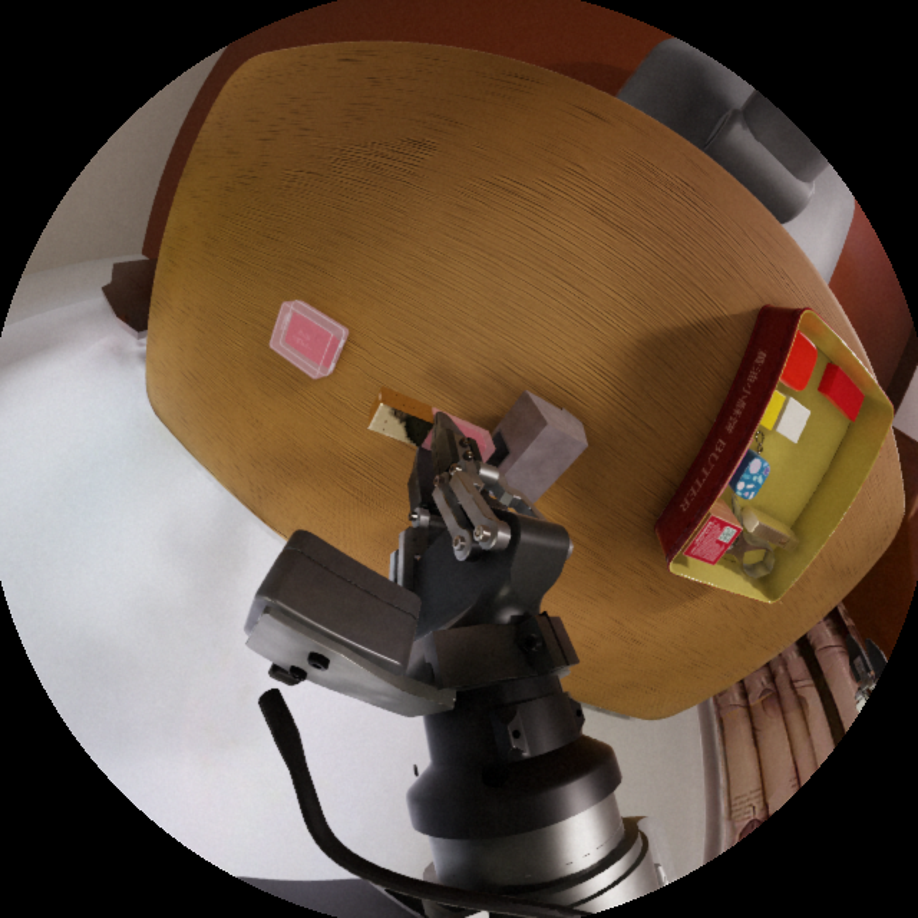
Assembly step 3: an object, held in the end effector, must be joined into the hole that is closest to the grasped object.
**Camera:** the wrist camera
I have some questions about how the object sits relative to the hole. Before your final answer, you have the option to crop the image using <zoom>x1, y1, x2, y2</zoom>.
<zoom>370, 370, 540, 540</zoom>
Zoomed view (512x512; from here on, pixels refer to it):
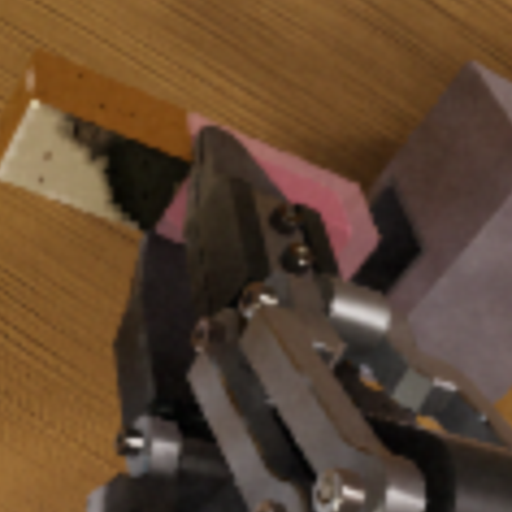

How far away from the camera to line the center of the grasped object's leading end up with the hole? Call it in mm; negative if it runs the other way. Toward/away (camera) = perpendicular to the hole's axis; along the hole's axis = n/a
2

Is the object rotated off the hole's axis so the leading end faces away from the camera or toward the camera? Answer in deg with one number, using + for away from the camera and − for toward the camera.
-1

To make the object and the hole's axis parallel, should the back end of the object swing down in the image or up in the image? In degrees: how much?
Down, 1 degree

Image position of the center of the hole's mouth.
x=376, y=252

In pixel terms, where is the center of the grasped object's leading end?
x=346, y=242

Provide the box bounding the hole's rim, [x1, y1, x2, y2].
[335, 182, 421, 324]

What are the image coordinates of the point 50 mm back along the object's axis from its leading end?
x=151, y=164

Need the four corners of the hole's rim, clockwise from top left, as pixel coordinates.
x=391, y=182, x=421, y=250, x=360, y=324, x=335, y=253

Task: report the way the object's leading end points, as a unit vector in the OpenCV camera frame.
[0.84, 0.31, 0.45]

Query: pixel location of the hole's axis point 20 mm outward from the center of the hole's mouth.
x=305, y=225

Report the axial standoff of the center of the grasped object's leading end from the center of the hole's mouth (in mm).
9 mm

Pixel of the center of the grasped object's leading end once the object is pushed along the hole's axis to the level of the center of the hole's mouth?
x=379, y=255
